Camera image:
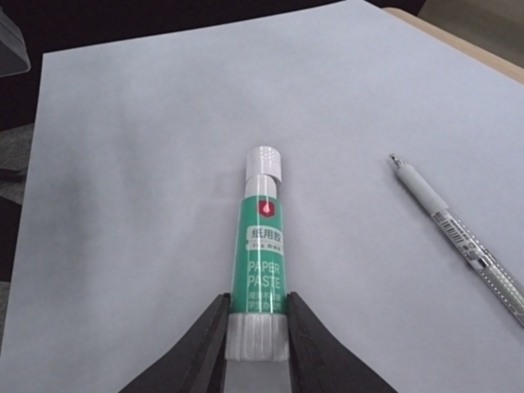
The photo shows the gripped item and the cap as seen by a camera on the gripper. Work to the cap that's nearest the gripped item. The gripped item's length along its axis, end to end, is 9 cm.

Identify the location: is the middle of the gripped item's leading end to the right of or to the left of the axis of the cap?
left
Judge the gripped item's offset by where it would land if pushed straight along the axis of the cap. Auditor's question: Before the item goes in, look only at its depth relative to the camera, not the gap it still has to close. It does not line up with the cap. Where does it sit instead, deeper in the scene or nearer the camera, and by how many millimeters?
Nearer the camera, 9.0 mm
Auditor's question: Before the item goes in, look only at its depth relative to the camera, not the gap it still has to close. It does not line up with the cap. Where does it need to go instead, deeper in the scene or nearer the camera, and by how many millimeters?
Deeper in the scene, 9.0 mm
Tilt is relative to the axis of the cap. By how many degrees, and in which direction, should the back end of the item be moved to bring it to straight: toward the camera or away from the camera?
6.9°, away from the camera
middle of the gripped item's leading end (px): (261, 183)
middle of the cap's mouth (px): (263, 184)
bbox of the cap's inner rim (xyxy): [248, 175, 278, 192]
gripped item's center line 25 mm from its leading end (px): (260, 215)
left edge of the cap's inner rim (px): (248, 184)
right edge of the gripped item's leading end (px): (274, 183)
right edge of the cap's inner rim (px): (278, 184)
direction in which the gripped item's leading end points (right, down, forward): [0.02, -0.80, 0.60]
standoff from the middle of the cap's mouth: 4.9 mm
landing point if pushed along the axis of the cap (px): (261, 177)
